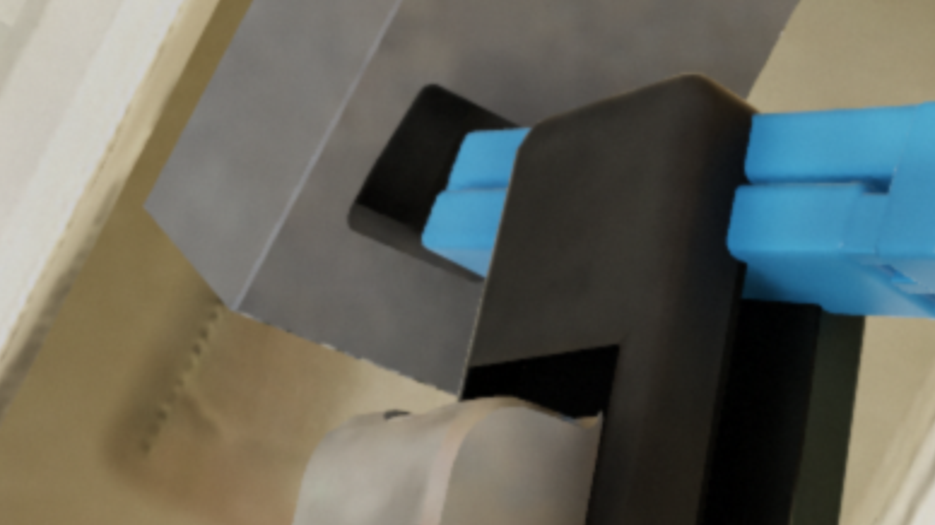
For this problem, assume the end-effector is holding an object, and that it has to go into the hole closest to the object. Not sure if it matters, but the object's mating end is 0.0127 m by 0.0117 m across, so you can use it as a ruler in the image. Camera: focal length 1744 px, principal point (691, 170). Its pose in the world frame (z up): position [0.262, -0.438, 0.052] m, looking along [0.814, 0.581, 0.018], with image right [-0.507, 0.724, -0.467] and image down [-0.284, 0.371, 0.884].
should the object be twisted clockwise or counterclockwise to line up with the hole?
counterclockwise

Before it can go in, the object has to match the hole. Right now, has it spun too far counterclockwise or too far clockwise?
clockwise

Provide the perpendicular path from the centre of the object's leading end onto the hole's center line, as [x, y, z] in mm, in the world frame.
[0.0, 2.7, 0.3]

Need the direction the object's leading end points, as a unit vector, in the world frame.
[0.95, -0.04, 0.32]

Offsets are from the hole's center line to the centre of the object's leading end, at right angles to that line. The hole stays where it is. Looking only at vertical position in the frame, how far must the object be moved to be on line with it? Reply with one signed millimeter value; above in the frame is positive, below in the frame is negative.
-1.7 mm

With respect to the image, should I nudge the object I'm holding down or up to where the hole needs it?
down

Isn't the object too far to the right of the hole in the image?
No

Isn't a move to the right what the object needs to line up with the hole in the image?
Yes

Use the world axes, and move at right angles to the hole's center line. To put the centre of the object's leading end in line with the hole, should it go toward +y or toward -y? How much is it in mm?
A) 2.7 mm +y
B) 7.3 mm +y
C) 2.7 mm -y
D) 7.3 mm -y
A

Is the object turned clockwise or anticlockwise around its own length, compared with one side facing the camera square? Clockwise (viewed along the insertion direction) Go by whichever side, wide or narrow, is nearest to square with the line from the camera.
Clockwise

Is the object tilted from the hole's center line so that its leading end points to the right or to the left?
Left

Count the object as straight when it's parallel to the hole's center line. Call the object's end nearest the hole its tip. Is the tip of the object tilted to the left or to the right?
The tip is tilted to the left.

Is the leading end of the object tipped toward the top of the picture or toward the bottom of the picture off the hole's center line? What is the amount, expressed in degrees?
14° down

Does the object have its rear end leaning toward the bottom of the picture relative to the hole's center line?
No

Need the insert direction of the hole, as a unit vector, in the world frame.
[1.00, 0.00, 0.00]

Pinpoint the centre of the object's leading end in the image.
(487, 212)

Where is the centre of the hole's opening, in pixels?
(453, 184)

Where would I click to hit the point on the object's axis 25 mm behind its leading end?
(667, 218)

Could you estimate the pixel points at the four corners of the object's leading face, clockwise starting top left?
(455, 126), (559, 184), (517, 297), (410, 243)

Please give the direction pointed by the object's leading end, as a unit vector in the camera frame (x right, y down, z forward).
[-0.66, 0.00, 0.75]

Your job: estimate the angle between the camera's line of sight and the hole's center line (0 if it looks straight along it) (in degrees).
29

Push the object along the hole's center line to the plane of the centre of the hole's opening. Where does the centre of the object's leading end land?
(431, 172)

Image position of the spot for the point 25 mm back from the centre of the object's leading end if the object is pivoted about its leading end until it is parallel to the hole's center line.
(618, 309)
